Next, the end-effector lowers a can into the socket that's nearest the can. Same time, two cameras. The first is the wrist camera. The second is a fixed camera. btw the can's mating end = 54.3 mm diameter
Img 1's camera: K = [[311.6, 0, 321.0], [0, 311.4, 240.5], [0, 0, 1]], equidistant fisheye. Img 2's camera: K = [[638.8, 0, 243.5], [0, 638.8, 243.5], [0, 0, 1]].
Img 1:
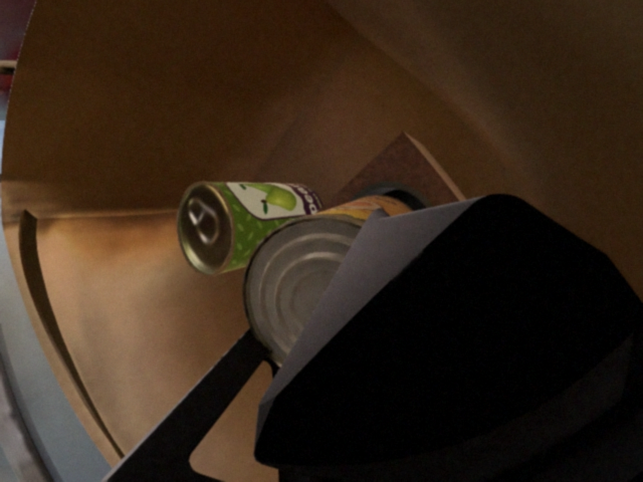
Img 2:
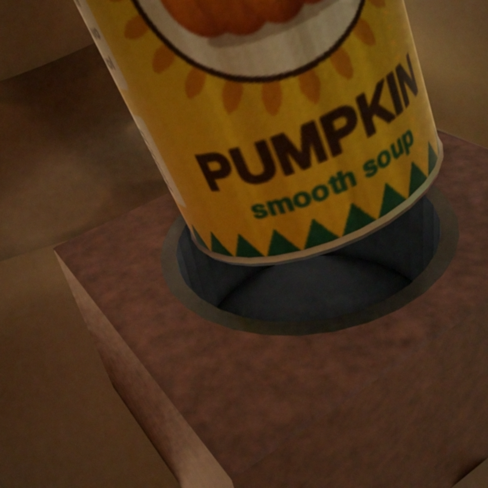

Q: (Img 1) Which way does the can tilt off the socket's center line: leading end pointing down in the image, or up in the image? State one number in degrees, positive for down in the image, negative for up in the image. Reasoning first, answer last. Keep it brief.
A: Leading end at (377, 245)
10 mm back along its center line: (374, 249)
If it were straight, that would be at (370, 248)
The difference has a component of 2.7 px down in the image
At about 1.96 px/mm, that's 2.7 / 1.96 = 1.4 mm
Its tail end leans asin(1.4 / 10) = 8° that way, so its leading end points up in the image
So: -8
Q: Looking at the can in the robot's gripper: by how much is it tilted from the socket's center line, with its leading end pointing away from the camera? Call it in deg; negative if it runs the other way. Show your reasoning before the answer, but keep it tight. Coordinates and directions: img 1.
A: Leading end at (377, 245)
10 mm back along its center line: (374, 249)
If it were straight, that would be at (370, 248)
The difference has a component of 3.0 px toward the camera
At about 1.78 px/mm, that's 3.0 / 1.78 = 1.7 mm
Its tail end leans asin(1.7 / 10) = 10° that way, so its leading end points away from the camera
So: 10
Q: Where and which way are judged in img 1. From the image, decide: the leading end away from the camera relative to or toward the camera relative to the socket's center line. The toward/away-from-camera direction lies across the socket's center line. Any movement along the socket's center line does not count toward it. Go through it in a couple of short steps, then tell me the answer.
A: Img 1: leading end at (377, 245), socket at (387, 237)
Img 2: leading end at (311, 185), socket at (304, 230)
Let g be the gap along the axis, d the offset away from img 1's camera, and s the offset downward in img 1
s ≈ 2.0 mm
In img 1 it looks 6.4 mm out along the axis: 0.35 g + 0.93 d - 0.01 s = 6.4
In img 2 it looks 9.0 mm out along the axis: 0.82 g + 0.17 d + 0.55 s = 9.0
Solving: g = 8.9 mm, d = 3.6 mm
So: Away
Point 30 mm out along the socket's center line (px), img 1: (366, 245)
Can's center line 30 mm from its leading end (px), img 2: (260, 51)
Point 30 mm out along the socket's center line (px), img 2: (285, 100)
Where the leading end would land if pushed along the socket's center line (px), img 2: (315, 220)
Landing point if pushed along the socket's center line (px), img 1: (383, 243)
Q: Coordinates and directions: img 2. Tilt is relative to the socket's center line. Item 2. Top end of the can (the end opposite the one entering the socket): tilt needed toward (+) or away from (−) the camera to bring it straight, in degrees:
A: 5°
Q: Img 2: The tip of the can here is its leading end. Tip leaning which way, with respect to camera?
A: Toward the camera.
